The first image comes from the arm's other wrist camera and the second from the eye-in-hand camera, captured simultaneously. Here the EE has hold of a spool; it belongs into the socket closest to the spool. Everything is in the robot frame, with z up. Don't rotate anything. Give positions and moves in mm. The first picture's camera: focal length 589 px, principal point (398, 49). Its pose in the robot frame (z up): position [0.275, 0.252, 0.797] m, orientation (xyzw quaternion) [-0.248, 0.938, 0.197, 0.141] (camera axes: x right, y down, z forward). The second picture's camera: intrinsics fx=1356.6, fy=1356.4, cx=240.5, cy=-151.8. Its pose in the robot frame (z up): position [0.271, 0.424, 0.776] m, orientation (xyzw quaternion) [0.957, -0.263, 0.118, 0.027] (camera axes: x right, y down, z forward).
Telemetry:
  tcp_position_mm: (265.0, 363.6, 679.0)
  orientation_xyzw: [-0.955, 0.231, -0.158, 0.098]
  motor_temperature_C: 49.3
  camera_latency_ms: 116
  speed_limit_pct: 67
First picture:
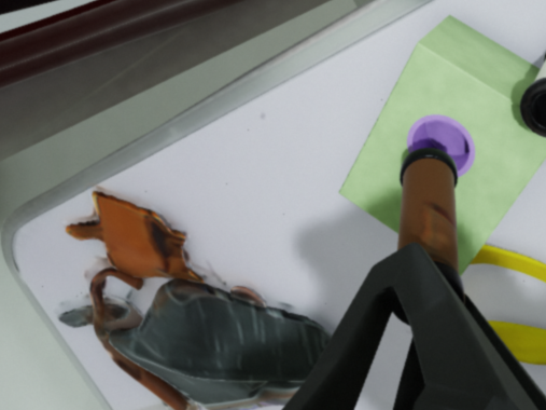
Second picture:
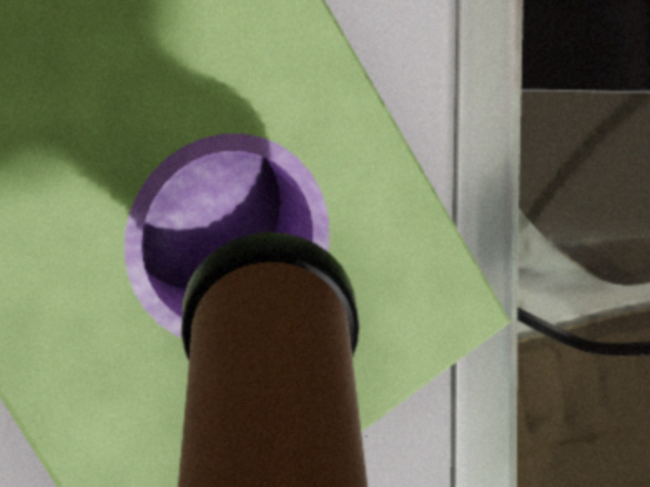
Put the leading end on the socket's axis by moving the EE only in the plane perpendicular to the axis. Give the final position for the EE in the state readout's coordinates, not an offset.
(266.2, 365.5, 679.0)
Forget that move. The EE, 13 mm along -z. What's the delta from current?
(0.0, 0.0, -13.0)
